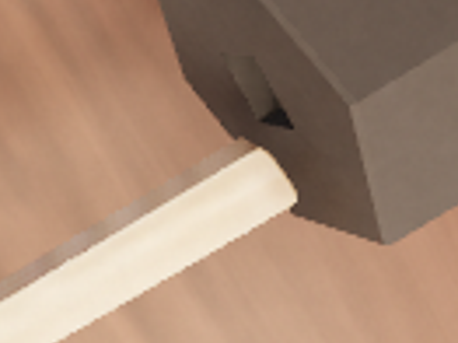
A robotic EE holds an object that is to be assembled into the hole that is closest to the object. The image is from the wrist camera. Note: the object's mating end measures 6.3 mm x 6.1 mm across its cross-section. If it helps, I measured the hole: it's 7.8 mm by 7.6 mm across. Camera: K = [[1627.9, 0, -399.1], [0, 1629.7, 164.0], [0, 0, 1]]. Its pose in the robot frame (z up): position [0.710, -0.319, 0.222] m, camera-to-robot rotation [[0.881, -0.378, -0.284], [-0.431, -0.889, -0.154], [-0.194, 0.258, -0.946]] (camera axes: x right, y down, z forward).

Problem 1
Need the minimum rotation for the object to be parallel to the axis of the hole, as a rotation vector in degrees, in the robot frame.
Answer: [-1, 6, -2]

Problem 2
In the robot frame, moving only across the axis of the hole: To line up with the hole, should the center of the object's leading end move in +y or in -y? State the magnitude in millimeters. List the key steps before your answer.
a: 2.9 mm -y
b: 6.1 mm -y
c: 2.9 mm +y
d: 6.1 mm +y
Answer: Move down in the image ≈ -6.6 mm, along [0.19, -0.94, 0.30]
Move away from the camera ≈ 0.3 mm, along [-0.22, -0.33, -0.92]
y: -6.6 × -0.94 + 0.3 × -0.33 = 6.1 mm
Final answer: d

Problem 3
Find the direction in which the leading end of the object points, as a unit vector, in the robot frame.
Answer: [0.98, 0.14, -0.16]

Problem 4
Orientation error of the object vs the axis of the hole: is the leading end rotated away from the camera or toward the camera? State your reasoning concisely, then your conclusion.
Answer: If it were straight, the object would be seen about 73° from end-on
It's seen about 80° from end-on
Its rear end leans 80 - 73 = 7° away from the camera, so its leading end points toward the camera
Final answer: toward

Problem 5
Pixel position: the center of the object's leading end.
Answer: x=274, y=165

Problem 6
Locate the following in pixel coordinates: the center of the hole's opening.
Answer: x=256, y=90

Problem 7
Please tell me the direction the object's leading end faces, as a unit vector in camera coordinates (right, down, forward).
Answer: [0.83, -0.53, -0.15]

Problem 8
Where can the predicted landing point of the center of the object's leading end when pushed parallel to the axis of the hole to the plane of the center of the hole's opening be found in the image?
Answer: x=300, y=149
